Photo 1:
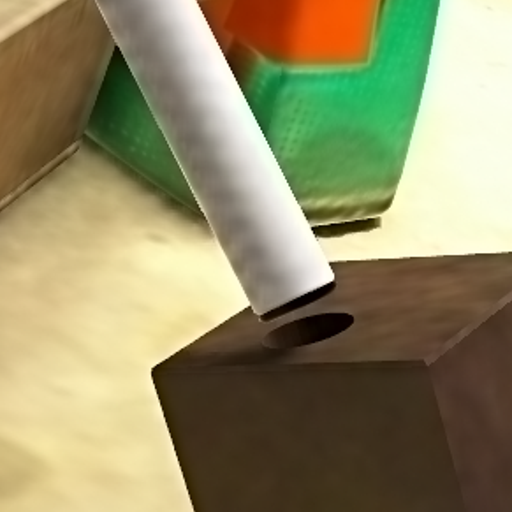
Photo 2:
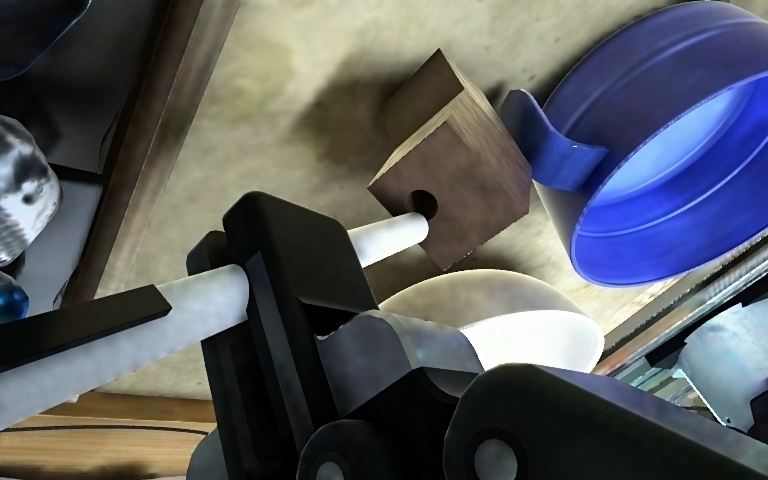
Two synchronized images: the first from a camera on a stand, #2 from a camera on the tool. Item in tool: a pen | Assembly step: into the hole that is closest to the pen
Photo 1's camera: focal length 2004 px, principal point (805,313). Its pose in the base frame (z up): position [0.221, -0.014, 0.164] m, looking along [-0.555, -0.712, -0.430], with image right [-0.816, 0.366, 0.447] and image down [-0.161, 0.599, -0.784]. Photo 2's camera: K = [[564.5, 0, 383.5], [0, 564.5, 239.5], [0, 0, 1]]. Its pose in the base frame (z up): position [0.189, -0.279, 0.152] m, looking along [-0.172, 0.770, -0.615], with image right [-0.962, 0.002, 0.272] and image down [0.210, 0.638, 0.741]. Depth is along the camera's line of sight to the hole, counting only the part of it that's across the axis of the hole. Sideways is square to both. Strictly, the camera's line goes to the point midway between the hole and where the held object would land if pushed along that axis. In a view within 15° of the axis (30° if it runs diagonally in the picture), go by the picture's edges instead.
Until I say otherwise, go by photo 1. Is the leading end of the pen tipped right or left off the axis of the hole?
Right
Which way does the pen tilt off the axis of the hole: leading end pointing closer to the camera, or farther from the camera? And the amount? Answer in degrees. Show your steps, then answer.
If it were straight, the pen would be seen about 74° from end-on
It's seen about 90° from end-on
Its back end leans 90 - 74 = 16° farther from the camera, so its leading end points closer to the camera
So: Closer, 16°
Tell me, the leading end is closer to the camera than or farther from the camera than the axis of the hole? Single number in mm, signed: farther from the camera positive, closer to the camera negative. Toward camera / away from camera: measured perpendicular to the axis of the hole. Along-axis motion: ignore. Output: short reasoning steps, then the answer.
Photo 1: leading end at (301,307), hole at (308,330)
Photo 2: leading end at (415,227), hole at (421,205)
Let g be the gap along the axis, d the offset away from photo 1's camera, and s the offset to the right in photo 1
s ≈ -0.1 mm
In photo 1 it looks 2.2 mm out along the axis: 0.96 g + 0.29 d = 2.2
In photo 2 it looks 5.7 mm out along the axis: 0.44 g - 0.87 d - 0.24 s = 5.7
Solving: g = 3.7 mm, d = -4.7 mm
So: -4.7
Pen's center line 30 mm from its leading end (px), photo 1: (154,18)
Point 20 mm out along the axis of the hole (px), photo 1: (252,134)
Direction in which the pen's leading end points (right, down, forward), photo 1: [0.43, 0.90, 0.12]
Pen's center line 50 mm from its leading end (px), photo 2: (324,260)
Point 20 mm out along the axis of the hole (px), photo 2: (404,239)
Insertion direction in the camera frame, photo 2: [0.25, -0.45, 0.86]
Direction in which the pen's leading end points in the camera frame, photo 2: [0.38, -0.14, 0.91]
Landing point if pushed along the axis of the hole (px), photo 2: (418,221)
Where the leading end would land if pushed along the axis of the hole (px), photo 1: (311,344)
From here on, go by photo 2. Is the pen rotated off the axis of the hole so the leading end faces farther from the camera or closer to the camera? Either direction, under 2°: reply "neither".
Farther
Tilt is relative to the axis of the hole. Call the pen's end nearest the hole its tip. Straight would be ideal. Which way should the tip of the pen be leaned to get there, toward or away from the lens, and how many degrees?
Toward the lens, 13°
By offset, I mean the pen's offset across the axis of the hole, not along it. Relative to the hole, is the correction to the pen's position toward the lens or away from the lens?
Toward the lens
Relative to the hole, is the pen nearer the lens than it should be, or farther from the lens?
Farther
